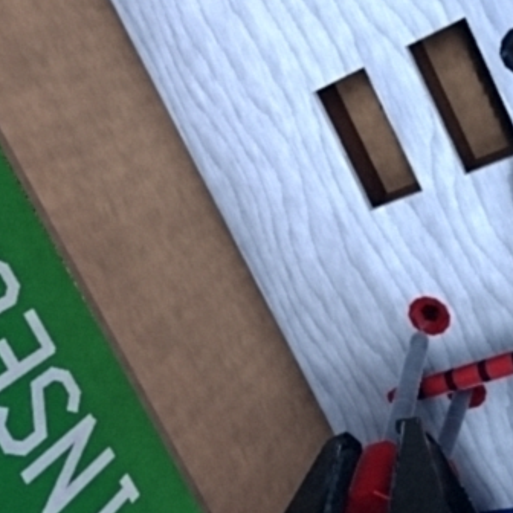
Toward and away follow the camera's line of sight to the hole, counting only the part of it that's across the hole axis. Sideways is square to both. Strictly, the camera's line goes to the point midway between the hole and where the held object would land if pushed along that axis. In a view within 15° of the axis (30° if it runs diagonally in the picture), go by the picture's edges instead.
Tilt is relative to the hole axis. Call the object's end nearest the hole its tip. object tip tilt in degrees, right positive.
-7

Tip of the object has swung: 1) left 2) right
1

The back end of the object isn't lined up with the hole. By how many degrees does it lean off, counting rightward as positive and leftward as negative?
+7°

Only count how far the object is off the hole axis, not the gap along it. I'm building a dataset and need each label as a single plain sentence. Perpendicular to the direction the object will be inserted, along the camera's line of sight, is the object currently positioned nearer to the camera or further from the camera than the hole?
It is positioned nearer to the camera.

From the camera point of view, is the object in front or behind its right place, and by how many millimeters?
In front, 3 mm

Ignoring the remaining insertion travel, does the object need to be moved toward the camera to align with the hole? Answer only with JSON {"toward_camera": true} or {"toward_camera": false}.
{"toward_camera": false}

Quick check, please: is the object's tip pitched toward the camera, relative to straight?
No

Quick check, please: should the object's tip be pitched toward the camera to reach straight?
Yes
